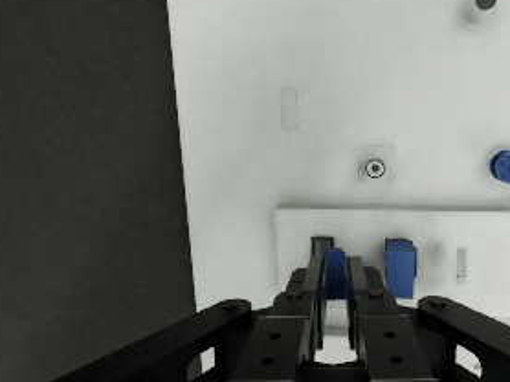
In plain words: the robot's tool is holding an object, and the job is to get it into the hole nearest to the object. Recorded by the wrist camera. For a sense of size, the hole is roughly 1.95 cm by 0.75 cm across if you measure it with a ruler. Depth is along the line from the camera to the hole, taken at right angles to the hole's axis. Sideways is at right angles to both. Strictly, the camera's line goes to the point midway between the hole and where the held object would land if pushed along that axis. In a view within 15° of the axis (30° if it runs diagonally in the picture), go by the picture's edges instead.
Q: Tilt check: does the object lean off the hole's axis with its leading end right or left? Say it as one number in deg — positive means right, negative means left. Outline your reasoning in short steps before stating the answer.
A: Leading end at (336, 266)
20 mm back along its center line: (335, 282)
If it were straight, that would be at (328, 283)
The difference has a component of 5.5 px right
At about 2.35 px/mm, that's 5.5 / 2.35 = 2.3 mm
Its rear end leans asin(2.3 / 20) = 7° that way, so its leading end points left
So: -7
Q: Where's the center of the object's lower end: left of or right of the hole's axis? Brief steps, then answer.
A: Leading end at (336, 266), hole at (323, 259)
Gap along the axis ≈ 1.3 mm
Pushed straight in, it lands at (336, 265)
Its miss has a component of 14.7 px right
Scale that way ≈ 2.06 px/mm
Offset = 14.7 / 2.06 = 7.1 mm
So: Right
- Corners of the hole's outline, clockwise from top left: (314, 240), (330, 240), (331, 278), (316, 278)
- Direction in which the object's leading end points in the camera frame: [0.01, -0.15, 0.99]
